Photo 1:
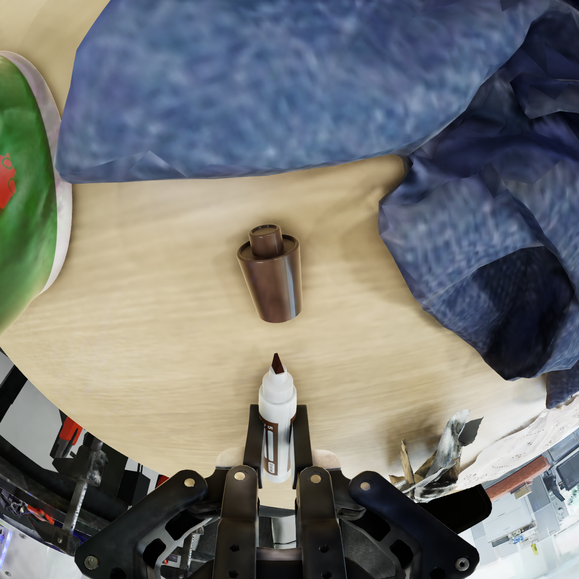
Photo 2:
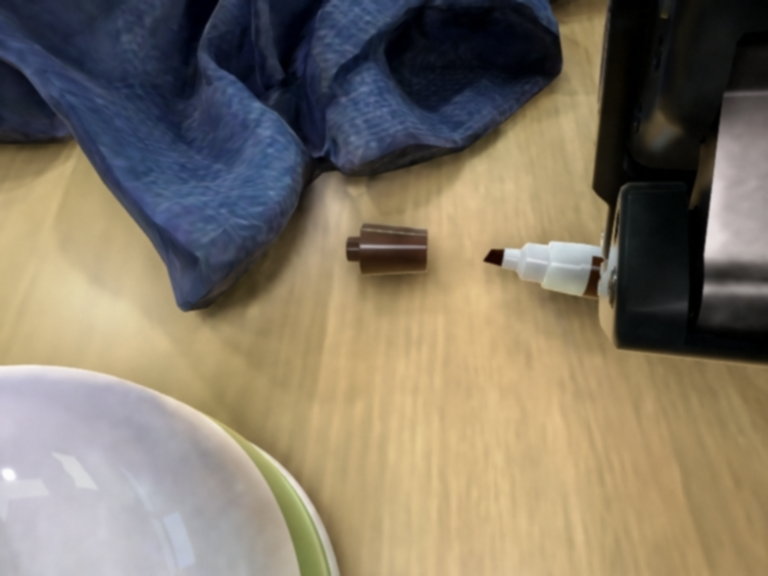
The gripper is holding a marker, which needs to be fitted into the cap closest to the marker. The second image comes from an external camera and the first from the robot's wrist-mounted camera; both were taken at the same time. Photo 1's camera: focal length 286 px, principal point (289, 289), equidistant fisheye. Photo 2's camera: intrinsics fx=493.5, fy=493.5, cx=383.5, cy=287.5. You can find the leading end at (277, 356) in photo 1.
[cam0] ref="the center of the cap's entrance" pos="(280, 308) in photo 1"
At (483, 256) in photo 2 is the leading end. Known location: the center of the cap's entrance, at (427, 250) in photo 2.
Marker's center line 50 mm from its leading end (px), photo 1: (276, 425)
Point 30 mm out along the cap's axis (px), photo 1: (292, 367)
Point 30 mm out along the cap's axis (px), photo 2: (513, 252)
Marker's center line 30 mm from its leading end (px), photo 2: (575, 270)
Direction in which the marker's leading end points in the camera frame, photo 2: [-0.97, -0.17, 0.19]
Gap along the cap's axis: 19 mm
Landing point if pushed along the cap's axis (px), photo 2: (426, 255)
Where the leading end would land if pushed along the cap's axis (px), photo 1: (267, 316)
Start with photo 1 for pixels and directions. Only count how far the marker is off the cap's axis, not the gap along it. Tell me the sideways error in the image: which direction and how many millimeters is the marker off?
Left, 5 mm
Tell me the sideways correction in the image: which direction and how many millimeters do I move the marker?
Right, 5 mm
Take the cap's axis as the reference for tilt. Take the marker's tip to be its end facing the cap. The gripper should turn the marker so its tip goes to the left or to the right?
So the tip goes to the left.
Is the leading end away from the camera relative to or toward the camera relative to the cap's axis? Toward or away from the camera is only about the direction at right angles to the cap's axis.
Toward
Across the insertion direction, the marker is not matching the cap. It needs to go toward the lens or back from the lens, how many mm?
Back from the lens, 3 mm.
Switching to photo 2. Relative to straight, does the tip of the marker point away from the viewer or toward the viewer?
away
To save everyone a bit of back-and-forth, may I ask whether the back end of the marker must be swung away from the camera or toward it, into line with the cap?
Away
